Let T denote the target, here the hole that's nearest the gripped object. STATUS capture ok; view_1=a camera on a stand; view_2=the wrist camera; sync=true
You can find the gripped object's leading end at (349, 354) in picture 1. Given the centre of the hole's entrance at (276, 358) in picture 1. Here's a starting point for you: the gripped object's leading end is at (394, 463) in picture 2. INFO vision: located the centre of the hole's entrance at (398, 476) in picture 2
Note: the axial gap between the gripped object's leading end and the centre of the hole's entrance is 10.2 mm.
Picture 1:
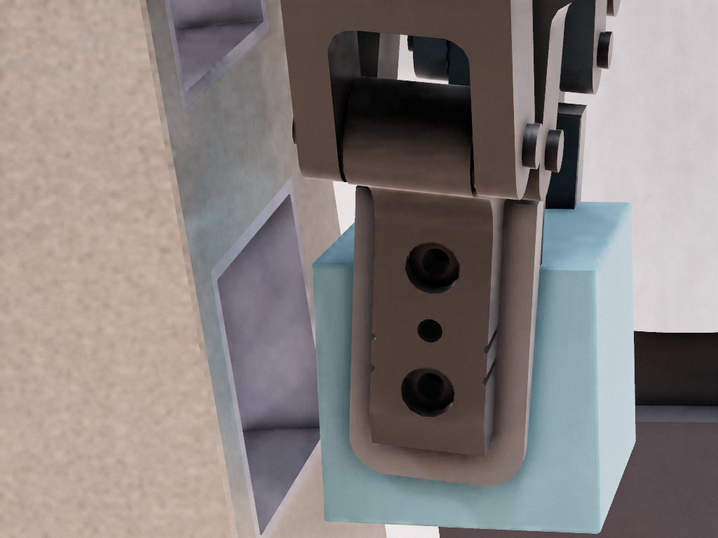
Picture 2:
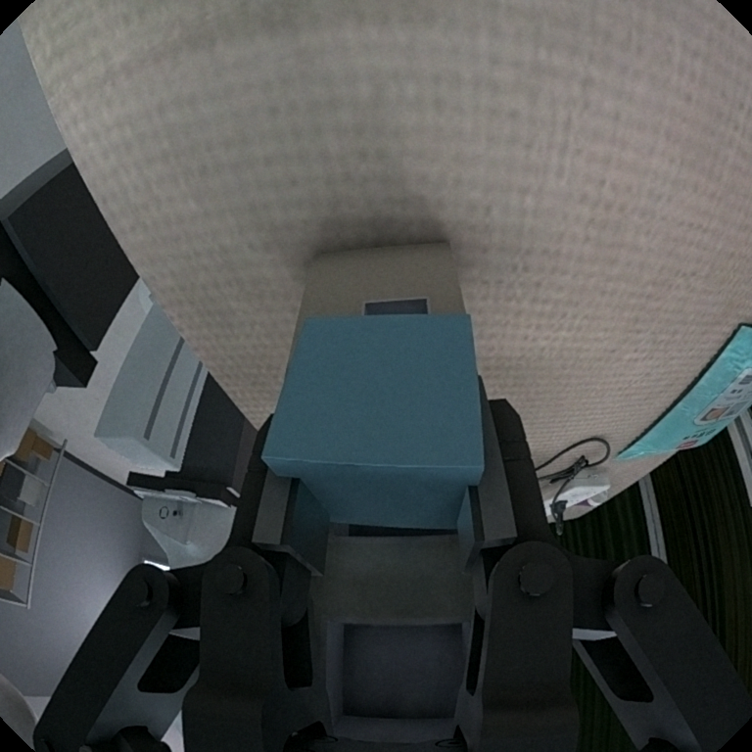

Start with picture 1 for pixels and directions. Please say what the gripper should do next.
Tilt the gripped object's rear end 5° up in the image, pivoting on its leading end. Twist it 4° counterclockwise, as seen from its rear end. Then slide it straight in.
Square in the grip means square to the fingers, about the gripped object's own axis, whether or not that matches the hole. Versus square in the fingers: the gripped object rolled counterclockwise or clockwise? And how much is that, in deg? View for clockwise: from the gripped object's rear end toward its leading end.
Clockwise, 5°
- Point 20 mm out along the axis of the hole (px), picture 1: (421, 350)
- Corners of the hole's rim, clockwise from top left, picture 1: (290, 192), (327, 426), (260, 536), (216, 279)
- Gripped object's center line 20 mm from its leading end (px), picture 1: (499, 358)
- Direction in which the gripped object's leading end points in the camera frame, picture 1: [-0.97, -0.02, 0.23]
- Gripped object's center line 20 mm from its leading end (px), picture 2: (386, 423)
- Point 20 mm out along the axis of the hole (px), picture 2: (391, 449)
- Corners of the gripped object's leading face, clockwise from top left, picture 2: (339, 408), (461, 410), (463, 529), (317, 520)
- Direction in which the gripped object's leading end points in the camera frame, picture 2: [0.13, 0.64, 0.76]
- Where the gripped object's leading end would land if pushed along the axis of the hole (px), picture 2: (397, 476)
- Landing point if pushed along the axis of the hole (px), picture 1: (276, 358)
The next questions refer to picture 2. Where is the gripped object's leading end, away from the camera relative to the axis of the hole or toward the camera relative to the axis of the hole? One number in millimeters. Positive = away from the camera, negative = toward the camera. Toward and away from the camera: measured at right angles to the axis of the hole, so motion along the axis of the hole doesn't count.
0.1
